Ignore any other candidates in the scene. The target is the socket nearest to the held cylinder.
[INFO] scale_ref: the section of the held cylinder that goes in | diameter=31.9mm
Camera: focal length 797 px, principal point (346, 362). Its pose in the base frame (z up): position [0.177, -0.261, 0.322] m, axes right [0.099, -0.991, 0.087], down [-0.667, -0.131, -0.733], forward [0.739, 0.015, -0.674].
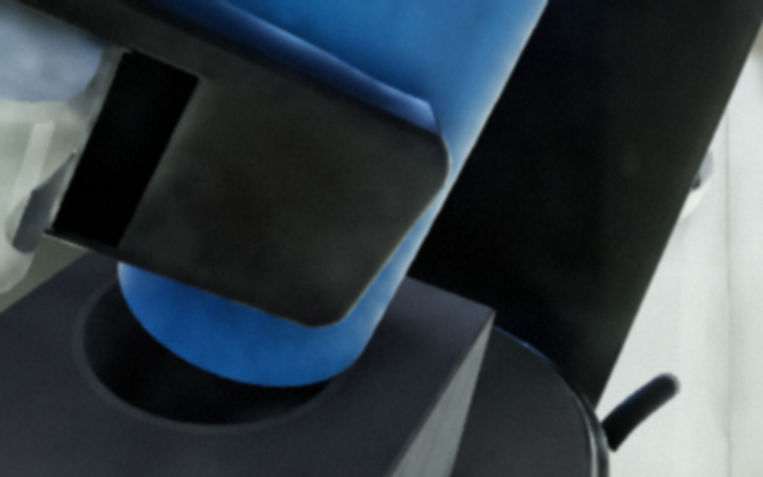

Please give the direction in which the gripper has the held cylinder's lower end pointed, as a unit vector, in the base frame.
[-0.01, 0.25, -0.97]

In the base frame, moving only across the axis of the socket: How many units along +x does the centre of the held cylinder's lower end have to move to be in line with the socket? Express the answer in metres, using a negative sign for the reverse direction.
0.000

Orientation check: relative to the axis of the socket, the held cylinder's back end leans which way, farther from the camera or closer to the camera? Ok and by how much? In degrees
3° closer

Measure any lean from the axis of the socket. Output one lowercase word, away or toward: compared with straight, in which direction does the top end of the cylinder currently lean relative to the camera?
toward

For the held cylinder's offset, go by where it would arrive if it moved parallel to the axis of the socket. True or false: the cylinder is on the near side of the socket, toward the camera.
True

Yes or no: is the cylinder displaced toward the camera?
Yes

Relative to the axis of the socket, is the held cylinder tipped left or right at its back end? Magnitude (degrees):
14° right

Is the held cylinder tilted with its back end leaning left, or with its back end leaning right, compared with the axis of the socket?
Right

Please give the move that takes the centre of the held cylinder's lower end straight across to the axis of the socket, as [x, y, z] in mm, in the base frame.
[-0.1, 3.9, 0.0]
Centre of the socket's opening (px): (218, 329)
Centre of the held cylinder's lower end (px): (248, 293)
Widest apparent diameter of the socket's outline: 264 px
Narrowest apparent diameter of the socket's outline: 170 px
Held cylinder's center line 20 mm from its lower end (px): (296, 154)
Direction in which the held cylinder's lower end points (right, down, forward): [-0.33, 0.68, 0.65]
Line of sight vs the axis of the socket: 50°
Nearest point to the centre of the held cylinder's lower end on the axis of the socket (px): (216, 289)
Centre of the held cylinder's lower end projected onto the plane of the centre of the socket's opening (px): (248, 333)
